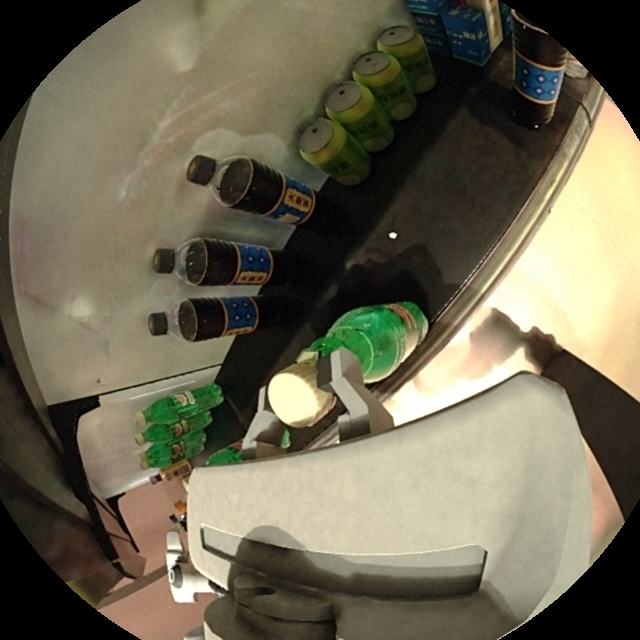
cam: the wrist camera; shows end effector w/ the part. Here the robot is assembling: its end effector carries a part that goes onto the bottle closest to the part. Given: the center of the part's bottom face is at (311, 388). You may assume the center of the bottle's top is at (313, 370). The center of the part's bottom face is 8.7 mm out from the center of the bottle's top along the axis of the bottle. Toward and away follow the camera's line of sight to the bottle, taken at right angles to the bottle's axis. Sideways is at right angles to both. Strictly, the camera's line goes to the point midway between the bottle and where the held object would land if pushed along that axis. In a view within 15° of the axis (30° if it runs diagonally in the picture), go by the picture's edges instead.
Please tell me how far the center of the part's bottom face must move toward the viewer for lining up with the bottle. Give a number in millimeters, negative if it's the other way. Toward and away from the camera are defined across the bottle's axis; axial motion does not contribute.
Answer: 0
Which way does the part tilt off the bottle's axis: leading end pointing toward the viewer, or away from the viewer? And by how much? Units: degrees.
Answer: 2 degrees away
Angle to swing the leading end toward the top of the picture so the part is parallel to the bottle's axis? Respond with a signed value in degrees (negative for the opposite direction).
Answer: -3
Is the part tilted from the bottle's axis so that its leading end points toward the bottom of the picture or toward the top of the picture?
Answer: Up
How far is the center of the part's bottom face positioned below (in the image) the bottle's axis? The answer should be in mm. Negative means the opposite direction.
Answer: 8
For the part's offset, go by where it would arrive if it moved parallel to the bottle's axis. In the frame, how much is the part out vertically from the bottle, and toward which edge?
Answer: 8 mm, toward the bottom edge
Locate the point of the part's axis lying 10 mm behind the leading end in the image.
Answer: (300, 395)
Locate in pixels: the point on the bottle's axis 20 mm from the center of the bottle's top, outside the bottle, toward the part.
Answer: (290, 380)
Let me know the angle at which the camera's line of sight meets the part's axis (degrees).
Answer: 39
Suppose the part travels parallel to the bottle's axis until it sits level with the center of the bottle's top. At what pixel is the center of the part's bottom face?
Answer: (320, 383)
